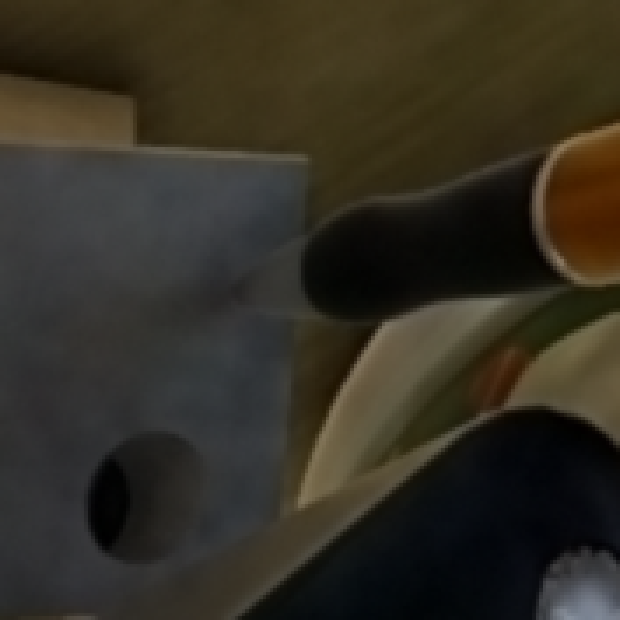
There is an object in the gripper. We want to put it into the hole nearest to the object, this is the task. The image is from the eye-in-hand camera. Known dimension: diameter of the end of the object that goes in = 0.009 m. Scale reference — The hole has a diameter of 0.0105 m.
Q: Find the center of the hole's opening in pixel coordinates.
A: (149,497)
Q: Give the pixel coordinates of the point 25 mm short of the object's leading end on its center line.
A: (395,255)
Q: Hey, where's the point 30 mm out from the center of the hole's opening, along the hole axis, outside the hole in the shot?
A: (305,473)
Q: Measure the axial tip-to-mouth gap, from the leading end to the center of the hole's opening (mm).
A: 1.0
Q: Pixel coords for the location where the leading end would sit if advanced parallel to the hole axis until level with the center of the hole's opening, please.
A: (238,293)
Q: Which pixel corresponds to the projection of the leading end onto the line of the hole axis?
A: (153,496)
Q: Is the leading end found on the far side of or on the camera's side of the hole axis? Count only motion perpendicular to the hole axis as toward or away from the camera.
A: far side
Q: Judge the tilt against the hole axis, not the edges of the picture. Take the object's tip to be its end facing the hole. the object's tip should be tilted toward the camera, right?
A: no
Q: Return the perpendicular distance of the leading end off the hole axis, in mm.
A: 17.8
